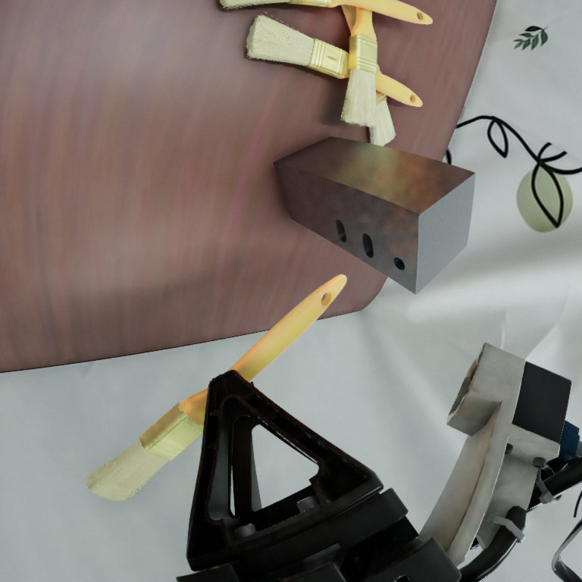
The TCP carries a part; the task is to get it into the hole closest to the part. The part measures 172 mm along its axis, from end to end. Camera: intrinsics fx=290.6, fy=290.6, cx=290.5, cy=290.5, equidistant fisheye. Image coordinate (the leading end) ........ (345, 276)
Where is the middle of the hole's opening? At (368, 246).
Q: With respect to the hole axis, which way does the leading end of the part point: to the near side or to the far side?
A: Far side

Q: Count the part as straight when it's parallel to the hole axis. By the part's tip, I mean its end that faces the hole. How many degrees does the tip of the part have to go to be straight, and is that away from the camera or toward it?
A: 4°, toward the camera

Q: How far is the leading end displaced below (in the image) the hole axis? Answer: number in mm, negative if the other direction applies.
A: 6.2
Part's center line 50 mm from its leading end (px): (276, 341)
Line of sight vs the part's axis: 63°
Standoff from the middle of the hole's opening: 22.8 mm
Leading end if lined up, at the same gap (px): (338, 267)
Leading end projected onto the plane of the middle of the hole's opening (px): (374, 254)
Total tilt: 8°
